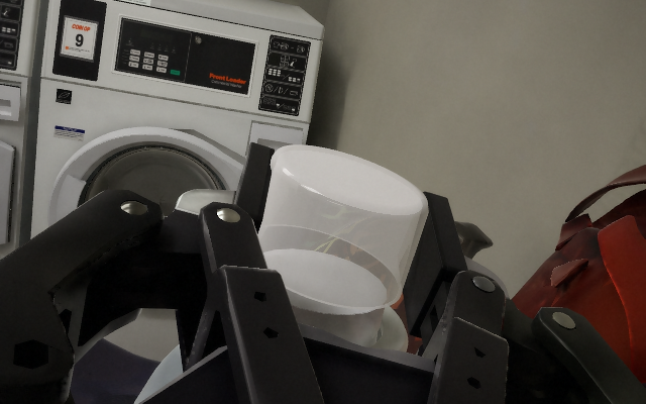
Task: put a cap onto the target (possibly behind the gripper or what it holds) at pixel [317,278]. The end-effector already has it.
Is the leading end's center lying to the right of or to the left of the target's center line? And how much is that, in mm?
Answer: 0 mm
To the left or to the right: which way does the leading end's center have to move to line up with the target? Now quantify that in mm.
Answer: 0 mm
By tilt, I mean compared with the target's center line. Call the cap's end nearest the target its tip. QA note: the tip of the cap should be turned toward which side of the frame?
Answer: Right
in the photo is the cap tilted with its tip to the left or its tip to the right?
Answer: left
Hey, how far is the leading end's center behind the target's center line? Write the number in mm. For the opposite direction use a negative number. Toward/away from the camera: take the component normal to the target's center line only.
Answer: -4
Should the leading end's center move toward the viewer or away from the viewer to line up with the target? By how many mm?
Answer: away, 4 mm
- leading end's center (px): (322, 263)
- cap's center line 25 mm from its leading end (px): (351, 180)
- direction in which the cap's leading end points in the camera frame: [-0.30, 0.90, 0.32]
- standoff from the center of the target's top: 6 mm
